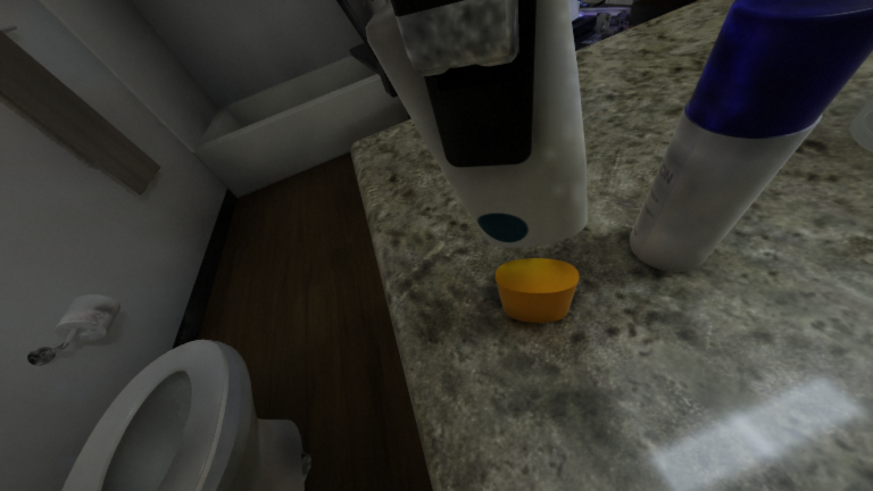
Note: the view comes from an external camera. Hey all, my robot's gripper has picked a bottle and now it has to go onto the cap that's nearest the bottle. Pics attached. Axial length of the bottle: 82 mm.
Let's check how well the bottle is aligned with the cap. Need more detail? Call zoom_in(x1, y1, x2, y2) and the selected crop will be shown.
zoom_in(480, 100, 680, 300)
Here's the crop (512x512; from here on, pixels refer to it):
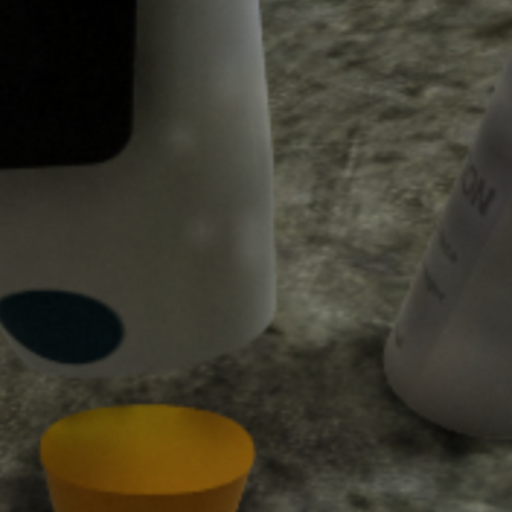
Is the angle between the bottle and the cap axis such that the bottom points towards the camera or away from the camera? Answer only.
away
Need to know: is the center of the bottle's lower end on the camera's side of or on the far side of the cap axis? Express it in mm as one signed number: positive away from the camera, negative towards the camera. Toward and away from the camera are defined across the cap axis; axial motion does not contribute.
-0.4
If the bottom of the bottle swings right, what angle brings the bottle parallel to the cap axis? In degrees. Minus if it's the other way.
-12.2
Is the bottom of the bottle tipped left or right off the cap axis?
right
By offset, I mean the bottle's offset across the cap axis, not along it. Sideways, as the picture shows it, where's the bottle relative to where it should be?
Too far left
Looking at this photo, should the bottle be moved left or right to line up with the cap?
It should be moved right.
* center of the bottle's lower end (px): (135, 321)
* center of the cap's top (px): (142, 447)
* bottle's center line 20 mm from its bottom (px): (103, 231)
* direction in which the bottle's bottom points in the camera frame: [0.45, 0.57, 0.69]
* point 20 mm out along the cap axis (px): (144, 383)
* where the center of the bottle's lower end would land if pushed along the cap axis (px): (133, 449)
